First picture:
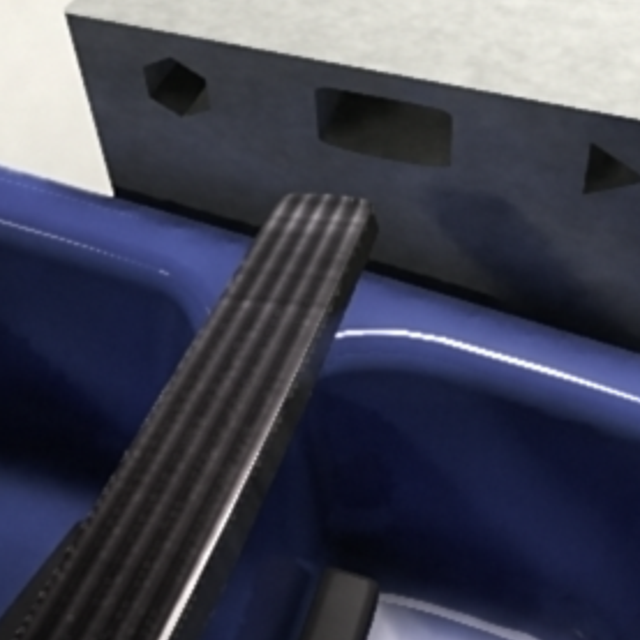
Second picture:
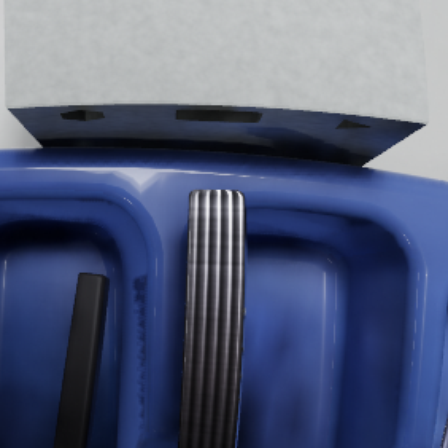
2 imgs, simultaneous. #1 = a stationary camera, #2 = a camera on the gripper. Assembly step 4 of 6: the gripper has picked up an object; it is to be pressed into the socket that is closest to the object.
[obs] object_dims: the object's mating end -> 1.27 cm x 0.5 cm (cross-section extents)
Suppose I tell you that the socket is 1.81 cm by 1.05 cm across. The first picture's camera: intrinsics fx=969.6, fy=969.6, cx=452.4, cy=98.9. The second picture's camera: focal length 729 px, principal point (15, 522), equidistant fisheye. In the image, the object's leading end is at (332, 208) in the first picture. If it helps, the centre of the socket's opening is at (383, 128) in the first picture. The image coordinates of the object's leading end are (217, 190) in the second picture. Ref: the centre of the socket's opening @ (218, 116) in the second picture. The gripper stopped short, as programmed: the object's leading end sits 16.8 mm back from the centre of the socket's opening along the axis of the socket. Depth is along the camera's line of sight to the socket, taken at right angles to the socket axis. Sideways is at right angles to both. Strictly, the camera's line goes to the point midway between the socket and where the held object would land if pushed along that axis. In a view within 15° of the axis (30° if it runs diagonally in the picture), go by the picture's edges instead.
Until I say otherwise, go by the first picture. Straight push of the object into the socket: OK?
No. Twist the object 11 degrees clockwise, as seen from its tail end. Then guide it straight in.
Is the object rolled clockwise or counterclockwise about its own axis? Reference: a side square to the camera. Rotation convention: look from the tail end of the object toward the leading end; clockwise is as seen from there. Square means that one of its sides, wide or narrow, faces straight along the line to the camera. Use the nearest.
Counterclockwise
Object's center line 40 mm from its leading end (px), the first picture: (155, 544)
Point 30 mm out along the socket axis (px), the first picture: (295, 309)
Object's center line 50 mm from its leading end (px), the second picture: (208, 425)
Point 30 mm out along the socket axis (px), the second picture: (220, 253)
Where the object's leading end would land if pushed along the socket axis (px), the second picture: (216, 113)
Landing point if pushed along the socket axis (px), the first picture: (378, 116)
